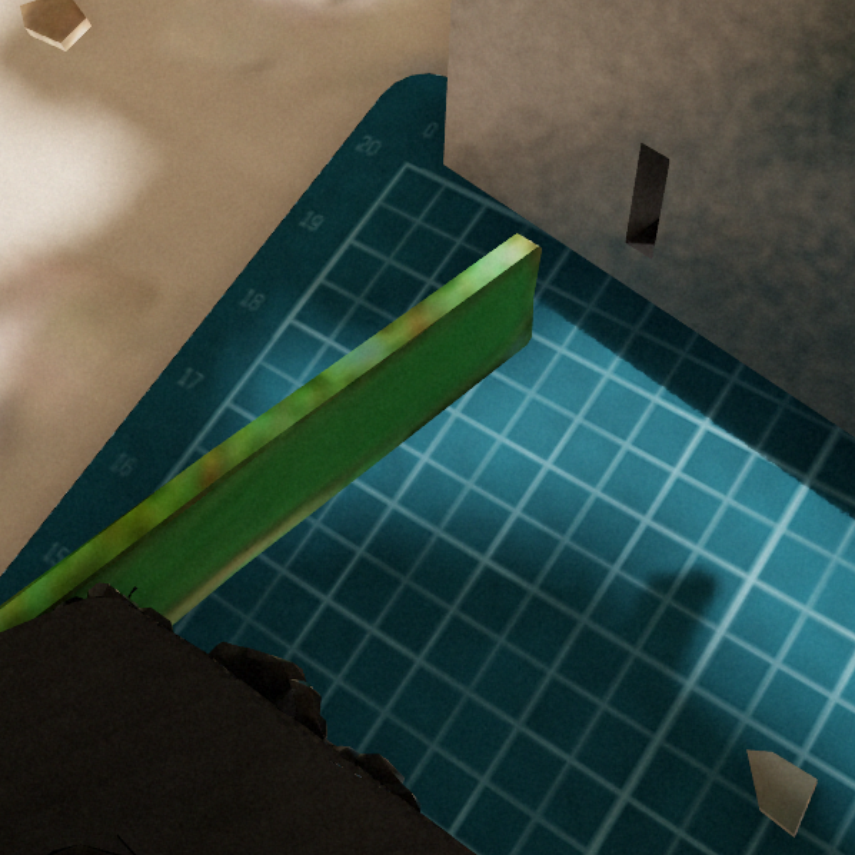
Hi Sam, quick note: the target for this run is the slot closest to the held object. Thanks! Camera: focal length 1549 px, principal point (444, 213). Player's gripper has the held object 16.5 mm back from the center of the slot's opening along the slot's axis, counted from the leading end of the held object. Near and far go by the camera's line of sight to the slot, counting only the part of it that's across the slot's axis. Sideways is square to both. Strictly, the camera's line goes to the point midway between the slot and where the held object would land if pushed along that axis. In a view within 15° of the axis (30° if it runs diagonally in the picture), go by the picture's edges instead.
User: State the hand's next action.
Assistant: Swing the held object's tail end 5° to the far side, pivoting on its leading end. Move the held object 5 mm to the far side. Then slide it straight in.
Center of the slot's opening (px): (646, 202)
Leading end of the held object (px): (528, 285)
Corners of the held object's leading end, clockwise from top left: (525, 227), (546, 239), (531, 341), (511, 328)
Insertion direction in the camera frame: [0.70, -0.47, 0.55]
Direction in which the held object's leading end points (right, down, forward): [0.65, -0.44, 0.61]
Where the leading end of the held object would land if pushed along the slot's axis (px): (676, 176)
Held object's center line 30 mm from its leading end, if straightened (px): (182, 540)
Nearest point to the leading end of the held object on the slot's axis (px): (501, 310)
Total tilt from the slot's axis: 5°
